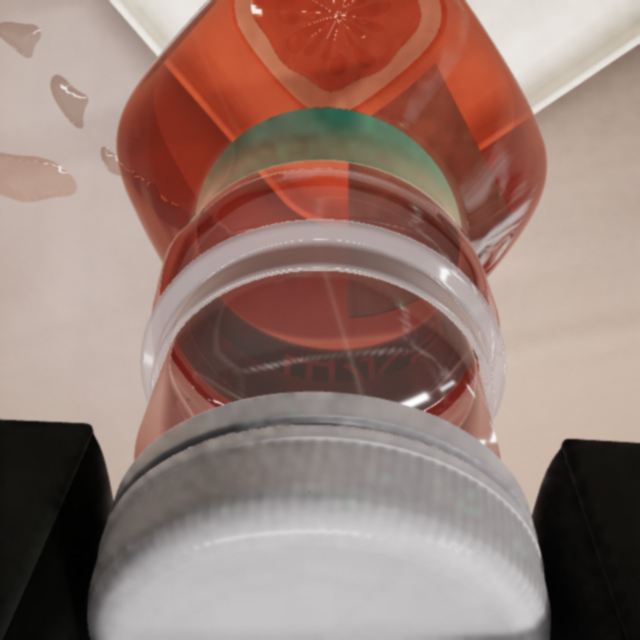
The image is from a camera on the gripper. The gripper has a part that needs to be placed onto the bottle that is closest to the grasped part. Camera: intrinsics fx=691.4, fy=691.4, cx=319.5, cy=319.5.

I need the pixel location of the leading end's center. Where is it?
(320, 545)

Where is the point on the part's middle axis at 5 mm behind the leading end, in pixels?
(318, 592)

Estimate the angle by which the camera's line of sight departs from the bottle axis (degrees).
47.4

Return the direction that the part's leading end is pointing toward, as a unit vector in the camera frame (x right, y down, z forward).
[0.03, -0.58, 0.82]

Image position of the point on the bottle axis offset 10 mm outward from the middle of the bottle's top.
(312, 572)

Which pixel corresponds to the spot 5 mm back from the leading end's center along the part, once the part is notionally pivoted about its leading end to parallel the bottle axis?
(319, 591)

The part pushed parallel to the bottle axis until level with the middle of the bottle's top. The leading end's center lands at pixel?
(321, 519)

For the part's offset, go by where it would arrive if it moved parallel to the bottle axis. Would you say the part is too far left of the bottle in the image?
No

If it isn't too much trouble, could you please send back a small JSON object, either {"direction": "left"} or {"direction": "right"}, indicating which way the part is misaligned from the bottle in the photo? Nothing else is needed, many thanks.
{"direction": "right"}

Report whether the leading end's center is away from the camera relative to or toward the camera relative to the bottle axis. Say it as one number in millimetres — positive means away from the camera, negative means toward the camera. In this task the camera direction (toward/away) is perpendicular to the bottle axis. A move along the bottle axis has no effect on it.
5.2

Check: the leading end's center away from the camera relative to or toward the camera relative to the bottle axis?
Away

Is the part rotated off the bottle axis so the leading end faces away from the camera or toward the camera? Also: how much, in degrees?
1.3 degrees toward
